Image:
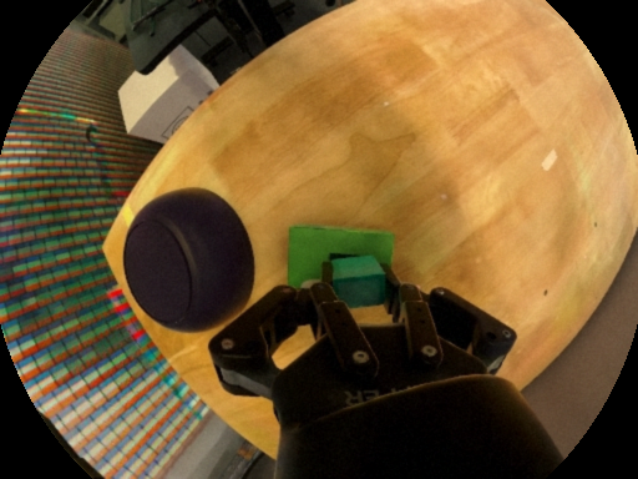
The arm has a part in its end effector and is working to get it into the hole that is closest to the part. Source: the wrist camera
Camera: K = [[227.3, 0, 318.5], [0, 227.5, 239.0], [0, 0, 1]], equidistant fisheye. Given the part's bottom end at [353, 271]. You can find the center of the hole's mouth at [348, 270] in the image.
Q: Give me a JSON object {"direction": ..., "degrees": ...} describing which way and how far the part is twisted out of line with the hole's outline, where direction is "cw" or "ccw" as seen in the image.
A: {"direction": "ccw", "degrees": 9.1}

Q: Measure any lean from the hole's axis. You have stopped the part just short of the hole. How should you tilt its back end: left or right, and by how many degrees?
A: Left, 6.1°

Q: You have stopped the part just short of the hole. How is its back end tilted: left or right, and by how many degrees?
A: Right, 6.1°

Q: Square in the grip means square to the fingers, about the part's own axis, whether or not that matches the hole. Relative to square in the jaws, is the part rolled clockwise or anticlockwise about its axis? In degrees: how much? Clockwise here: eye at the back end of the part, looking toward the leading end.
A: 8.6 deg anticlockwise

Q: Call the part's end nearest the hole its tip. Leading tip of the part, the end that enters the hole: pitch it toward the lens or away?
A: Away

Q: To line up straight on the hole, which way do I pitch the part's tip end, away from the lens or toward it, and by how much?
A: Away from the lens, 9.3°
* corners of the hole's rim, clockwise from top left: [328, 252], [372, 256], [368, 288], [325, 284]
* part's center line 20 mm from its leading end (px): [356, 283]
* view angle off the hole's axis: 15.2 deg
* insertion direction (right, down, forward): [0.14, -0.13, 0.98]
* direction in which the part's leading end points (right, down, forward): [0.02, -0.28, 0.96]

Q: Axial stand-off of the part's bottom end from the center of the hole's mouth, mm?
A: Can't tell exactly at this size: probably 0 to 20 mm. A closer look would help.
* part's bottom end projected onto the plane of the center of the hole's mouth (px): [353, 269]
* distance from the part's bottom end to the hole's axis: 3.5 mm
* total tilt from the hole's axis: 11.1 deg
